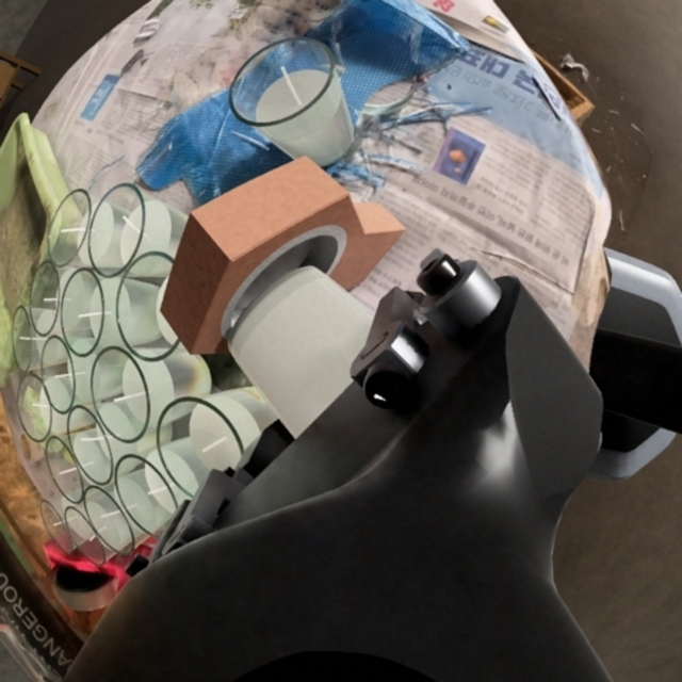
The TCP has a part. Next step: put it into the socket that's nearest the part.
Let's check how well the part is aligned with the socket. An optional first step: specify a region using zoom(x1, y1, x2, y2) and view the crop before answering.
zoom(120, 140, 380, 400)
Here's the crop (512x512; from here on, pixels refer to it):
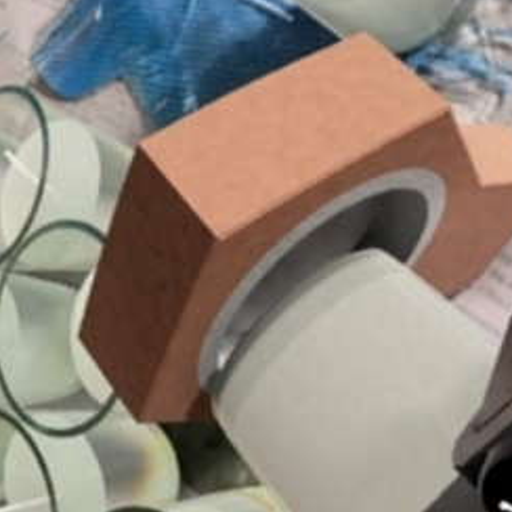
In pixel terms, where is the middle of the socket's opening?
[328, 290]
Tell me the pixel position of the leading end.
[299, 333]
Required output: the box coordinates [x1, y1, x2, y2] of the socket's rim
[218, 188, 428, 381]
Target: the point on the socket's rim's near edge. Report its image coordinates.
[295, 244]
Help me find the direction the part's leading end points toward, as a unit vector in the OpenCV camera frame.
[-0.69, -0.71, 0.12]
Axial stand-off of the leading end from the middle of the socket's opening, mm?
2.2 mm
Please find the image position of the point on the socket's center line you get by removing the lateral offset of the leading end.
[334, 297]
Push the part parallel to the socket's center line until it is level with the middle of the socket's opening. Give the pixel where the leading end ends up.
[293, 326]
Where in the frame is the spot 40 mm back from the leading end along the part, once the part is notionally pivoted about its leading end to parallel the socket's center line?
[416, 466]
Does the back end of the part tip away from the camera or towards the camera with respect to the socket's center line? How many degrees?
away, 1.2°
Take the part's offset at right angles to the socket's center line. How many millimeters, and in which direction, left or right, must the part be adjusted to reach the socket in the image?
11.2 mm, right
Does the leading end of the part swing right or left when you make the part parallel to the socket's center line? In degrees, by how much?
right, 2.2°
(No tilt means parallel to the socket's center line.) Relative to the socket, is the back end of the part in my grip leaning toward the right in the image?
Yes
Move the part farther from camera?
No
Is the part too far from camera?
Yes
